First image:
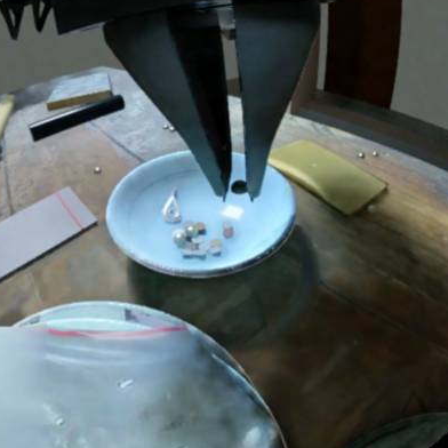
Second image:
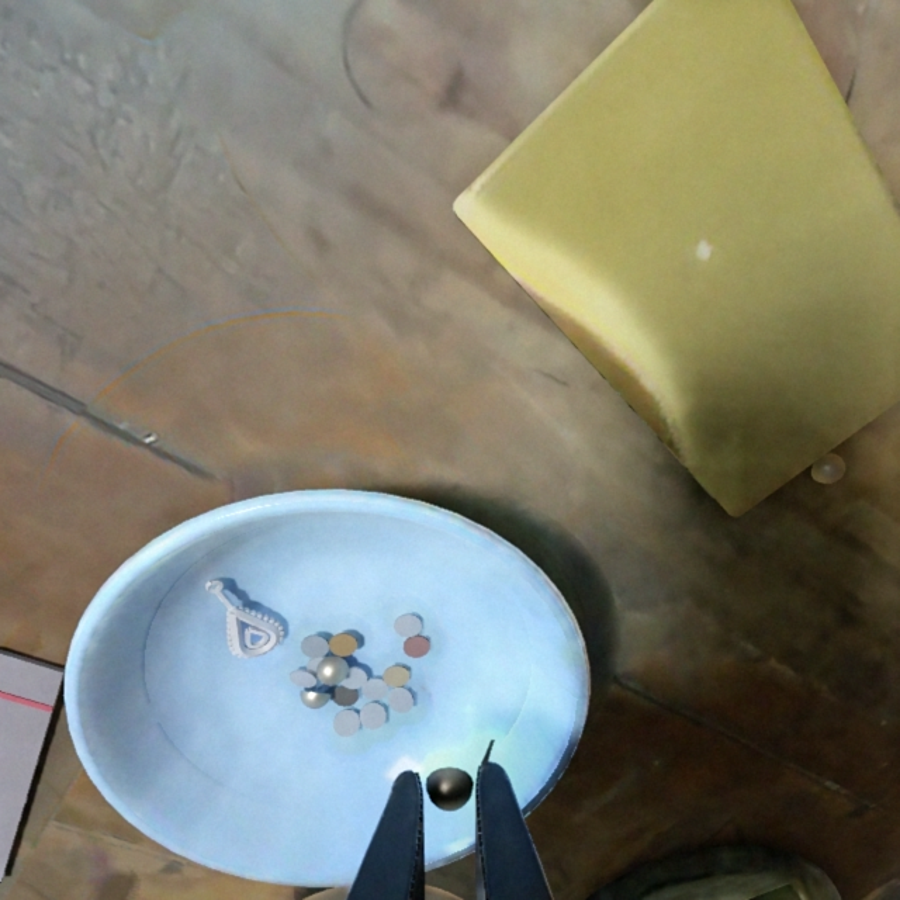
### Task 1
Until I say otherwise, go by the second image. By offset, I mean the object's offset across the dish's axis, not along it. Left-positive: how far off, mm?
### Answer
-19 mm

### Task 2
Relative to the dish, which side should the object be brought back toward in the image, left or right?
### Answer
Left

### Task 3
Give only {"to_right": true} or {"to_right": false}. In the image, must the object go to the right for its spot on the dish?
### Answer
{"to_right": false}

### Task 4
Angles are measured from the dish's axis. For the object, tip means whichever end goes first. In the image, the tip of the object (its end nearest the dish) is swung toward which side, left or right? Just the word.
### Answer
right

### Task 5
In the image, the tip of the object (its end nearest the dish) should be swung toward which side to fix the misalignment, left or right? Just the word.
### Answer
left

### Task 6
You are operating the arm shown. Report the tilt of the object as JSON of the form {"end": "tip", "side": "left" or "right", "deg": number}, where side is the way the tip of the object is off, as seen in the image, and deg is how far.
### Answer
{"end": "tip", "side": "right", "deg": 5}

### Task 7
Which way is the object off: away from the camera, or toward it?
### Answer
away

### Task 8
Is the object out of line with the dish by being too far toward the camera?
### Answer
No
